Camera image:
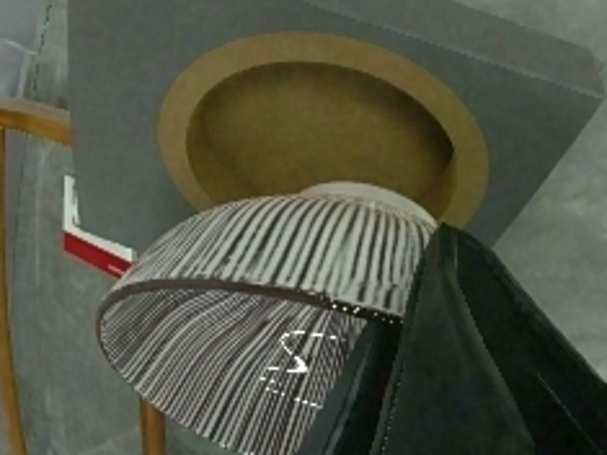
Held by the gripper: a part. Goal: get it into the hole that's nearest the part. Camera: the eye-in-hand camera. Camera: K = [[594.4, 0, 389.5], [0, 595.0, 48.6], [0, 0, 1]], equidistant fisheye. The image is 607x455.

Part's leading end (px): [362, 238]
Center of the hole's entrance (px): [318, 173]
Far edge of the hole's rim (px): [309, 251]
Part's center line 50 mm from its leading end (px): [323, 387]
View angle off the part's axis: 52°
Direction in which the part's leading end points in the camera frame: [0.16, -0.53, 0.83]
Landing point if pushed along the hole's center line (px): [363, 230]
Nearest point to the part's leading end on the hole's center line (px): [316, 180]
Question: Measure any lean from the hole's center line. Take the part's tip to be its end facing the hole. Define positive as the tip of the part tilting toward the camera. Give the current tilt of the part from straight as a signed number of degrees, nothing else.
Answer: -2
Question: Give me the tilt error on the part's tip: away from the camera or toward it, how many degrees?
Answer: Away from the camera, 2°
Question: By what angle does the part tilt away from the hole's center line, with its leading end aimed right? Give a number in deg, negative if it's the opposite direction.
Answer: 6
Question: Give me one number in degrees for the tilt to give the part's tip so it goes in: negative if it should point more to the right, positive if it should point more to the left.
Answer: +6°
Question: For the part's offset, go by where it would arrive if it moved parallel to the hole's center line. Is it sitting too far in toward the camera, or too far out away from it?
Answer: Too far out away from it
